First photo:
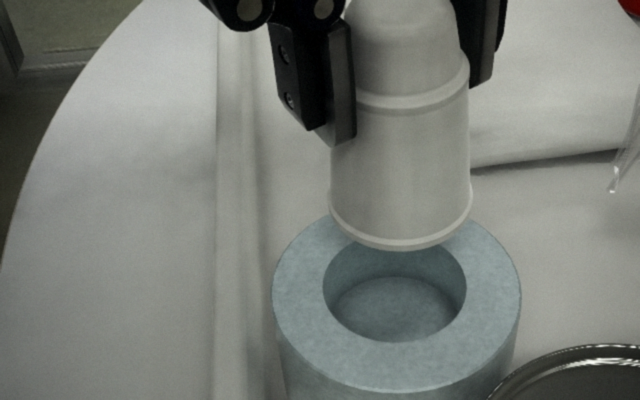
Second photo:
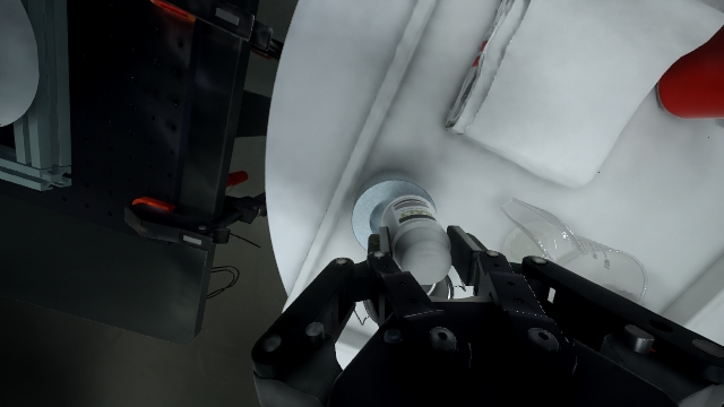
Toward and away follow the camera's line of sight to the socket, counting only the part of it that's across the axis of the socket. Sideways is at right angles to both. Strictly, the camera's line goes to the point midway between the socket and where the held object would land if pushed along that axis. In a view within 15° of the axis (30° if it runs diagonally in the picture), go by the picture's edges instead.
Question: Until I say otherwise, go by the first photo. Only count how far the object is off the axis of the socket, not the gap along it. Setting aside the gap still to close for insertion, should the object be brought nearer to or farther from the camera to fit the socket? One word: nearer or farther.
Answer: nearer

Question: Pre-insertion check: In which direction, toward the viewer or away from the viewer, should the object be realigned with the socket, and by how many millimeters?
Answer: Toward the viewer, 14.1 mm

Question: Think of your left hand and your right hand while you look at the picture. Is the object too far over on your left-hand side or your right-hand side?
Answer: It's too far over on the right-hand side.
